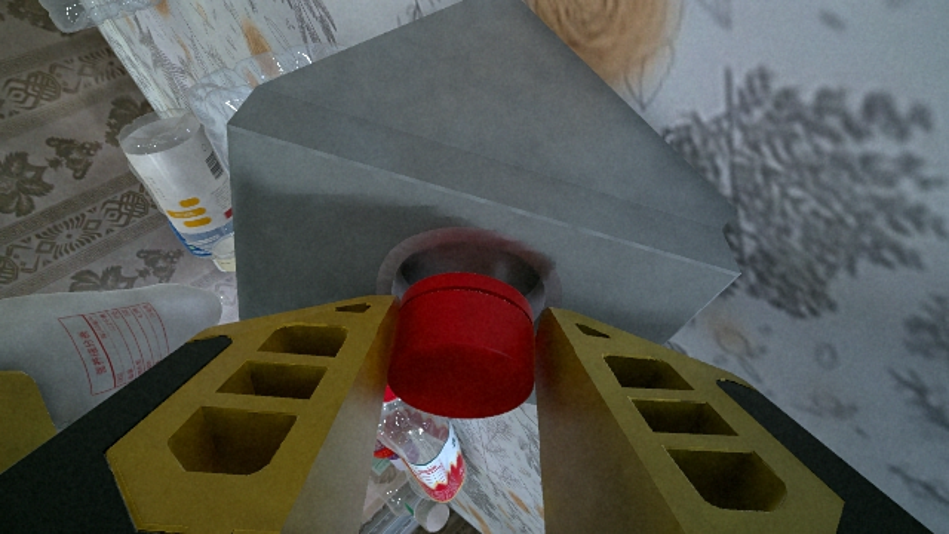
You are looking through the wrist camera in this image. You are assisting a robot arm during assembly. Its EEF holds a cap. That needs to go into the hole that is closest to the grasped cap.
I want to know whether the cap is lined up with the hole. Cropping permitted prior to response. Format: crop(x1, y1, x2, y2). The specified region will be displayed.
crop(310, 170, 570, 430)
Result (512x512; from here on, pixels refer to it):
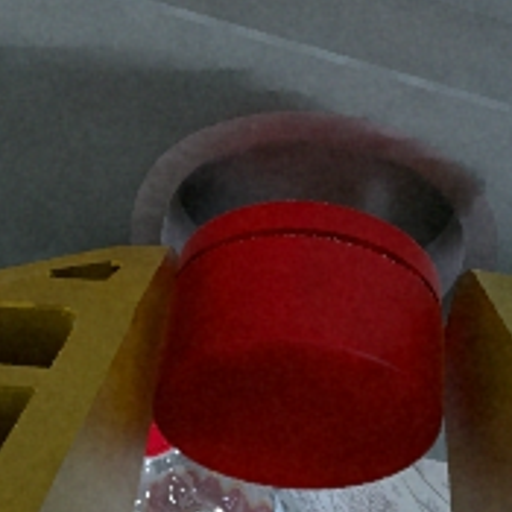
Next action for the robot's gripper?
It's lined up and straight, so push it straight in.
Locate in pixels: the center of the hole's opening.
[310, 250]
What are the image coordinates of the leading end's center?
[305, 290]
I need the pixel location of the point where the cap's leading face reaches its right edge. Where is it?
[439, 301]
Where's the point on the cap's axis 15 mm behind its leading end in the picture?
[294, 410]
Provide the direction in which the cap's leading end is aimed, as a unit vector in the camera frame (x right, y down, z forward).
[0.06, -0.73, 0.68]
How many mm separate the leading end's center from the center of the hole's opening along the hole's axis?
5.7 mm
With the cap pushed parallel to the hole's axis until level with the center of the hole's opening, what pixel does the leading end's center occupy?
[309, 250]
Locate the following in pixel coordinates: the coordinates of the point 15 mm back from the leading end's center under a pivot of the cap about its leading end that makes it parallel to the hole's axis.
[295, 409]
